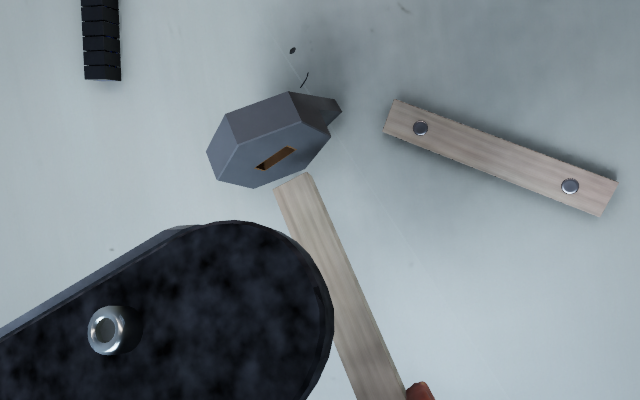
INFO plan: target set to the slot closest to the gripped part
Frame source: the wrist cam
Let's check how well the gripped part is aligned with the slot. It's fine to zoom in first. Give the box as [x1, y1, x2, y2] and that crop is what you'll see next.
[170, 90, 390, 310]
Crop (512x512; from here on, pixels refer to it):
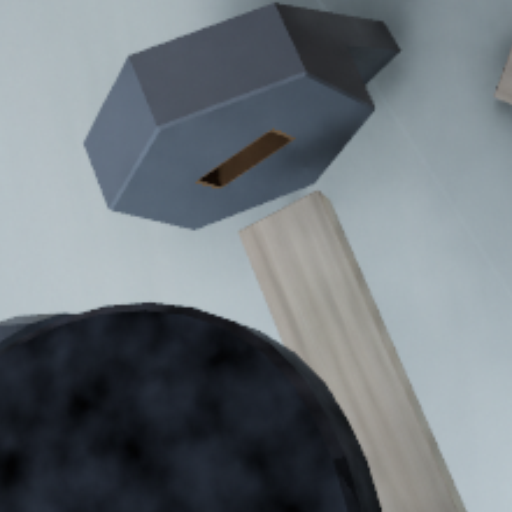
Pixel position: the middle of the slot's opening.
(245, 160)
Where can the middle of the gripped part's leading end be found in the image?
(283, 214)
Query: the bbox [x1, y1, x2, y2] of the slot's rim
[198, 131, 292, 187]
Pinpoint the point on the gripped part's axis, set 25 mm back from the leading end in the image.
(334, 334)
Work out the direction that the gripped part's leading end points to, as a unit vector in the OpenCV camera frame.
[-0.38, -0.87, 0.32]
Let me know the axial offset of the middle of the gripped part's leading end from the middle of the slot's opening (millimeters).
14.8
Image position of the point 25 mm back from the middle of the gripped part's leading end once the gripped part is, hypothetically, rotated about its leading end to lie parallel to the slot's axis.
(335, 333)
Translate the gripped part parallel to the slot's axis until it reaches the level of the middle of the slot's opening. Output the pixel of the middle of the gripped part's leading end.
(254, 148)
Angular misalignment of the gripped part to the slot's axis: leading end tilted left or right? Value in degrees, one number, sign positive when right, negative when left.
0
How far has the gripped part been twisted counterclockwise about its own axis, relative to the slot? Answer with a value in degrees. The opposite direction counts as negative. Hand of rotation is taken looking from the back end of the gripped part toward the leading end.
-11
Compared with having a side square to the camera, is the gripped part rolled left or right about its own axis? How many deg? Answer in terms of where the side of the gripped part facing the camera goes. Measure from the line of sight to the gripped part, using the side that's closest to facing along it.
13° left
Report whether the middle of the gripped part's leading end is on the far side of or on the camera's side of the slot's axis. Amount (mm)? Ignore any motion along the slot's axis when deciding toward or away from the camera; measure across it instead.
3.1 mm to the camera's side
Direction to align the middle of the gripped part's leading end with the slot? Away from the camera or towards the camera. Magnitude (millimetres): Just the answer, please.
3.1 mm away
